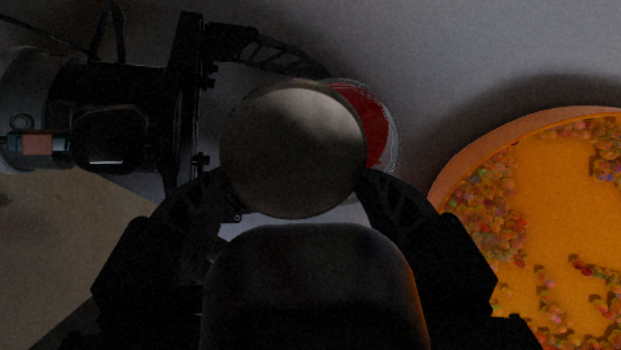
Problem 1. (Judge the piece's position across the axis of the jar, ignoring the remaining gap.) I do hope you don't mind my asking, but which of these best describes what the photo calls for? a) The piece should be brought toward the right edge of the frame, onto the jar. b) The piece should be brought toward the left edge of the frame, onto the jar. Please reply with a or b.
a
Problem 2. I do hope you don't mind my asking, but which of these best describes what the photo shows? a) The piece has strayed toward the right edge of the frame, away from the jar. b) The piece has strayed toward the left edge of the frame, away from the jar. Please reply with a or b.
b
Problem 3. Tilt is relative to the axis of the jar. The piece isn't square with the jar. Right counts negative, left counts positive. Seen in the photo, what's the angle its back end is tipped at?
-12°
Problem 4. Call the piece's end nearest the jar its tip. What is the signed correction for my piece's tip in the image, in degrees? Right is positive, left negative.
12°
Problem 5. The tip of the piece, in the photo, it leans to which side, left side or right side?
left
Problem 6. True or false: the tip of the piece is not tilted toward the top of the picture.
False
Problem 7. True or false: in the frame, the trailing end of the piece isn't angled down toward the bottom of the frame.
False
